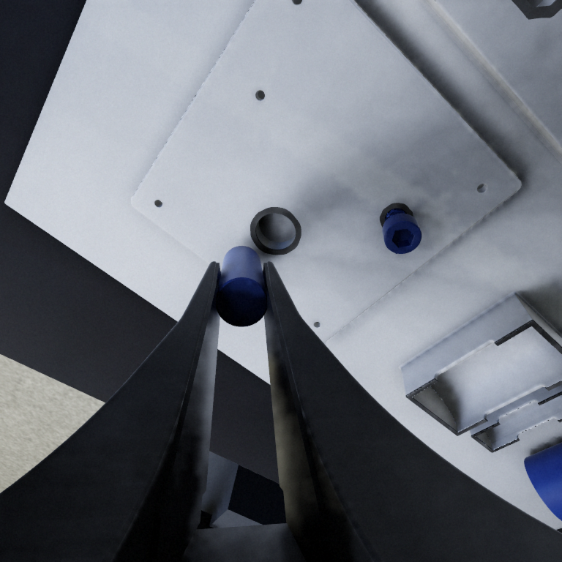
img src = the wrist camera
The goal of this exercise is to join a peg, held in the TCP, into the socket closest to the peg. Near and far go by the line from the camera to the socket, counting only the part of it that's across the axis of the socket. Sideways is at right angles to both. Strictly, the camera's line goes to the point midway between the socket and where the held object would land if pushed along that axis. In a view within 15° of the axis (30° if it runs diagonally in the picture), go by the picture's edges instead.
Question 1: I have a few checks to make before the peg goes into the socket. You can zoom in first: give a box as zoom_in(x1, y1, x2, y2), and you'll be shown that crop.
zoom_in(140, 150, 360, 370)
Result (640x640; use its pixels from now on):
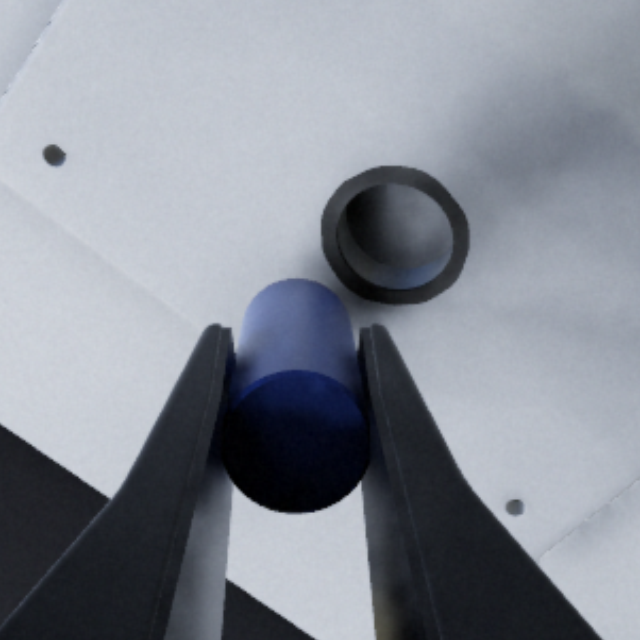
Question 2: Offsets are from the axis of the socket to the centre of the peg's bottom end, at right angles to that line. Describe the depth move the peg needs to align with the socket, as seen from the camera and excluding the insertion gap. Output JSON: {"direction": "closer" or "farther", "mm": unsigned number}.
{"direction": "closer", "mm": 16}
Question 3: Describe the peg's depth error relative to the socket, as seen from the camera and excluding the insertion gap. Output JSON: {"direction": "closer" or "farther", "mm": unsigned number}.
{"direction": "farther", "mm": 16}
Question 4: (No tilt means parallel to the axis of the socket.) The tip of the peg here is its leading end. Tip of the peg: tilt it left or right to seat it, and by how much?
Right by 7°
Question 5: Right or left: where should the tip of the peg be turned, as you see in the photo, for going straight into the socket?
right
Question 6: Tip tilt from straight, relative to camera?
19° away from the camera.
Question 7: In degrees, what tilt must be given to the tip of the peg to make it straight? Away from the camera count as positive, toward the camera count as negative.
-19°
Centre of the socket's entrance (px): (394, 239)
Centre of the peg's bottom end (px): (296, 331)
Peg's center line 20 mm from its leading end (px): (296, 368)
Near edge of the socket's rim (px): (415, 188)
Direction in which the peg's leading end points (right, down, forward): [-0.10, -0.28, 0.95]
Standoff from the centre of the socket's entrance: 8 mm
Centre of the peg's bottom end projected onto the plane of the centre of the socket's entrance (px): (307, 307)
